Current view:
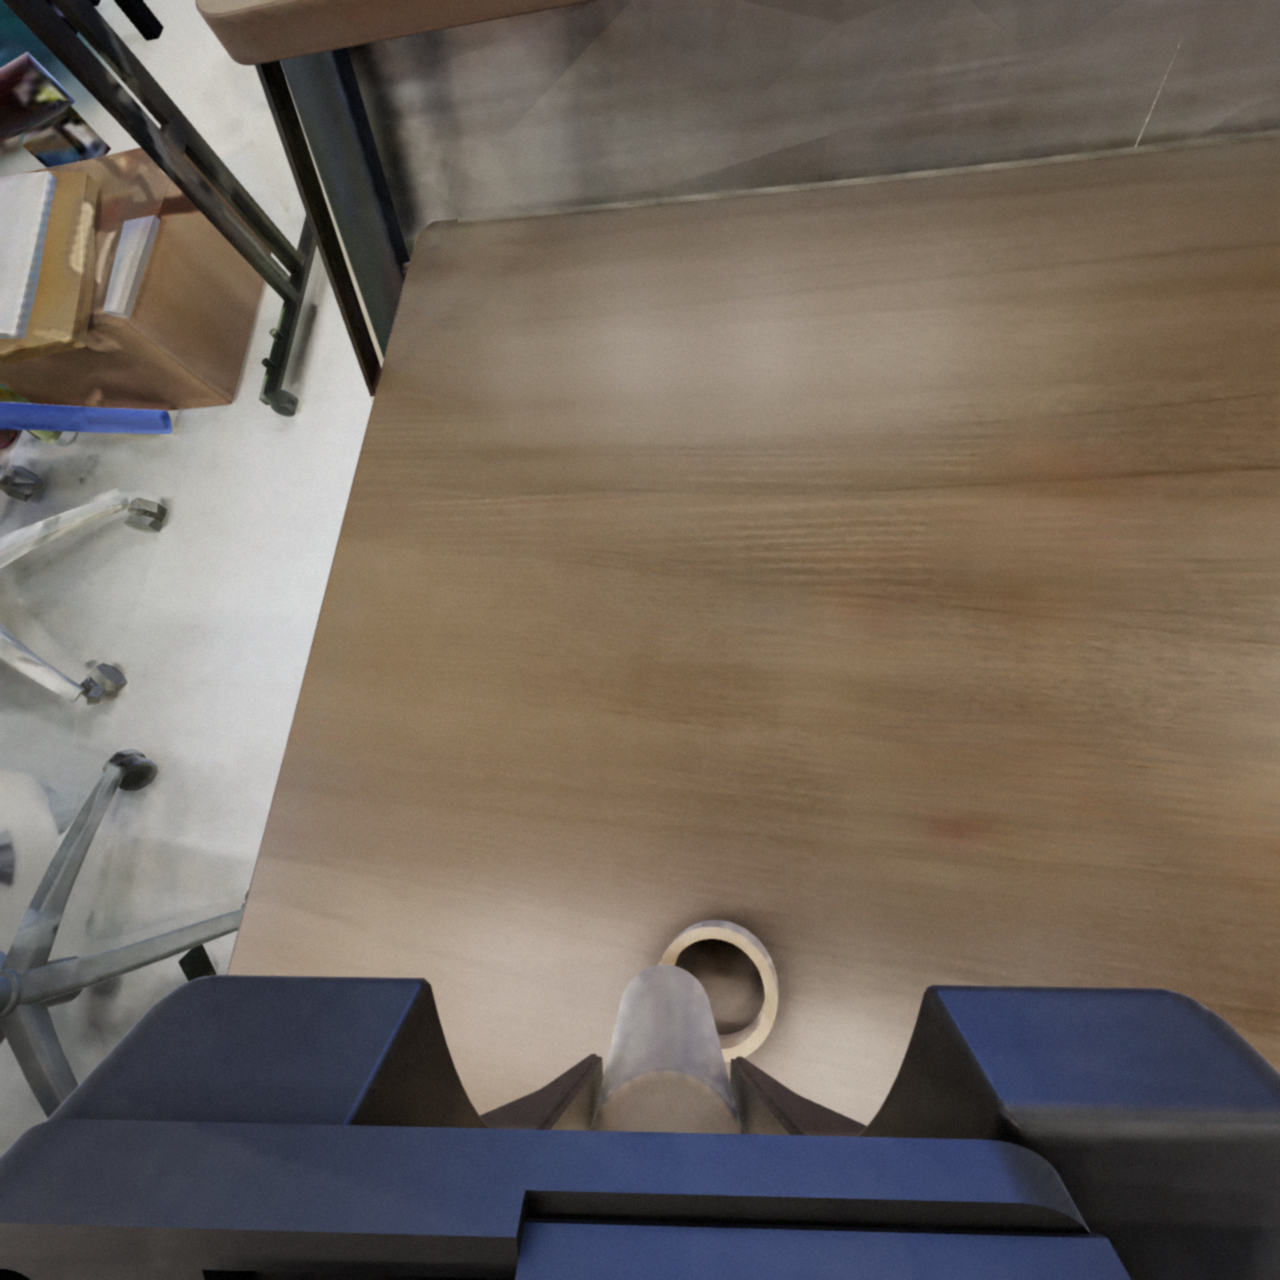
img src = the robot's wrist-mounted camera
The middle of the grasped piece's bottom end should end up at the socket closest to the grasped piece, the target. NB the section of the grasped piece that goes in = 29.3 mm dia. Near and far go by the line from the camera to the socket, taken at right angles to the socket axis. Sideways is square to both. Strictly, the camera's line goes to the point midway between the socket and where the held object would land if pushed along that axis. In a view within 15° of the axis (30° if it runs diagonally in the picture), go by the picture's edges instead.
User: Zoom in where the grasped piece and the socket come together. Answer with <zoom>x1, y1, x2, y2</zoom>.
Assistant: <zoom>490, 800, 830, 1140</zoom>
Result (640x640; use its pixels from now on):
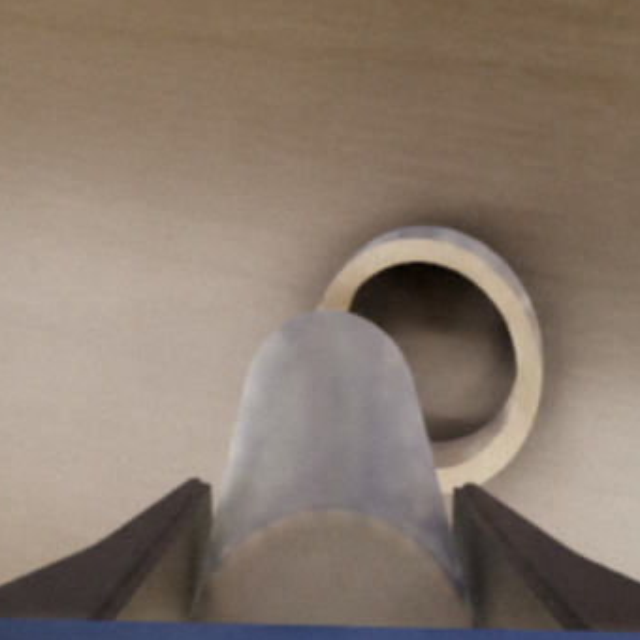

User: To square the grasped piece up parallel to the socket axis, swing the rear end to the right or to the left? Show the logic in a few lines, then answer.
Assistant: Leading end at (329, 403)
50 mm back along its center line: (332, 522)
If it were straight, that would be at (262, 517)
The difference has a component of 66.1 px to the right
At about 8.28 px/mm, that's 66.1 / 8.28 = 8.0 mm
Its rear end leans asin(8.0 / 50) = 9° that way, so its leading end points to the left
=> left

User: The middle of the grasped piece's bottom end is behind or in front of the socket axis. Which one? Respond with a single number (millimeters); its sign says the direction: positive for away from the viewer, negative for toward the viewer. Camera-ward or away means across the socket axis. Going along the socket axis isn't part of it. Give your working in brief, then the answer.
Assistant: Leading end at (329, 403), socket at (422, 363)
Gap along the axis ≈ 9.5 mm
Pushed straight in, it lands at (339, 387)
Its miss has a component of 68.0 px away from the viewer
Scale that way ≈ 5.99 px/mm
Offset = 68.0 / 5.99 = 11.4 mm
=> 11.4

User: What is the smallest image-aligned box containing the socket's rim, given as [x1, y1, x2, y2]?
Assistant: [331, 261, 517, 467]

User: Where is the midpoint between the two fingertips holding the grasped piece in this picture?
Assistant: (322, 514)

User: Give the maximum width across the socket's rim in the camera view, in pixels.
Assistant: 208 px

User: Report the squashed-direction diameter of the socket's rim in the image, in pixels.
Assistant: 182 px

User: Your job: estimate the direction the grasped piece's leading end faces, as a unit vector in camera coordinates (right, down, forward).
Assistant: [0.03, 0.27, 0.96]
